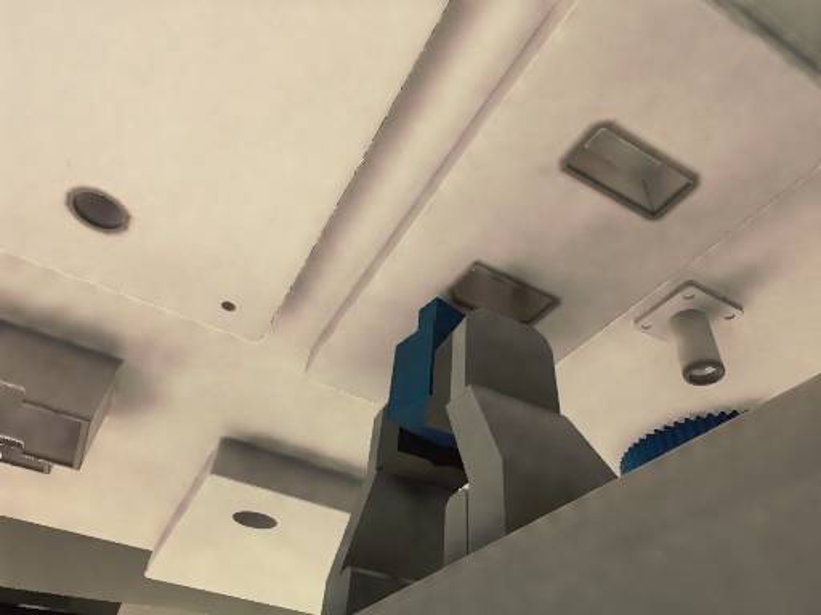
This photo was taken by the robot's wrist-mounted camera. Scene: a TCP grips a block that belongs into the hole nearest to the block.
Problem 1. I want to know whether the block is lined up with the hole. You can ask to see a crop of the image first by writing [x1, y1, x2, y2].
[280, 130, 630, 480]
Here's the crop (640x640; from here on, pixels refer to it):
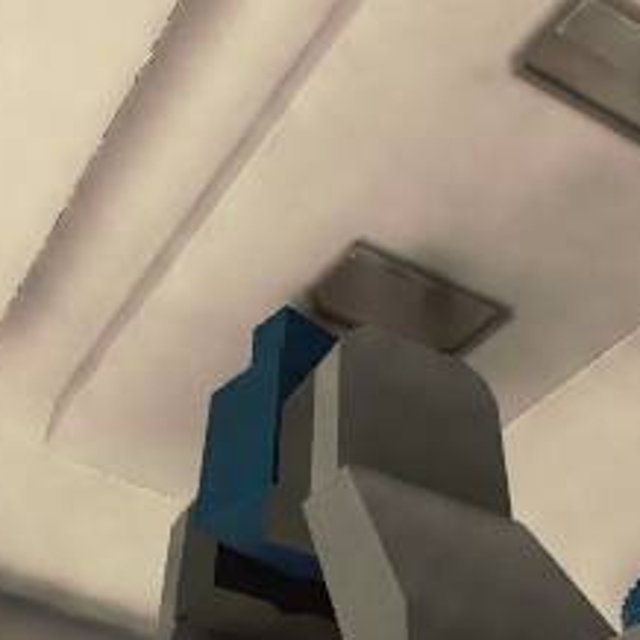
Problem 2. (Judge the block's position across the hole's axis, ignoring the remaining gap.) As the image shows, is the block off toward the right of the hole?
No
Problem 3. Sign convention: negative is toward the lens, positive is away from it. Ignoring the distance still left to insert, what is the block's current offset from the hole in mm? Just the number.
3.8
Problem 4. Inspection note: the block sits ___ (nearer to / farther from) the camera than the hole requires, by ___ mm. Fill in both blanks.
Farther from, 3.8 mm
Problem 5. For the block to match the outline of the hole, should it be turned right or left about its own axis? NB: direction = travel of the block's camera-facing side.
Left
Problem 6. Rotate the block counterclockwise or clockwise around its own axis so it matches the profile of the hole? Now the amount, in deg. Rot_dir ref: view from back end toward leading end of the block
Counterclockwise, 11°
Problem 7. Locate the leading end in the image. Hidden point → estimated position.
(317, 354)
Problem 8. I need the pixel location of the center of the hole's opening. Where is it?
(403, 310)
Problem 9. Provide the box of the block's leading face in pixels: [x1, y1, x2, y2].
[254, 304, 385, 391]
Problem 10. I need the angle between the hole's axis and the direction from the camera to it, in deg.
47°
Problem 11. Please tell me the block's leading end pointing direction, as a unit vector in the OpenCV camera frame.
[0.09, -0.74, 0.67]
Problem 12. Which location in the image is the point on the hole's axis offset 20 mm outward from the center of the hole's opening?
(408, 450)
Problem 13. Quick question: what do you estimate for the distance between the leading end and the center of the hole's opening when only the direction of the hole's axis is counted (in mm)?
3.6 mm
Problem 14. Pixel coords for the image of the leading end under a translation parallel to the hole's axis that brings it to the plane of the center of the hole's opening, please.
(318, 331)
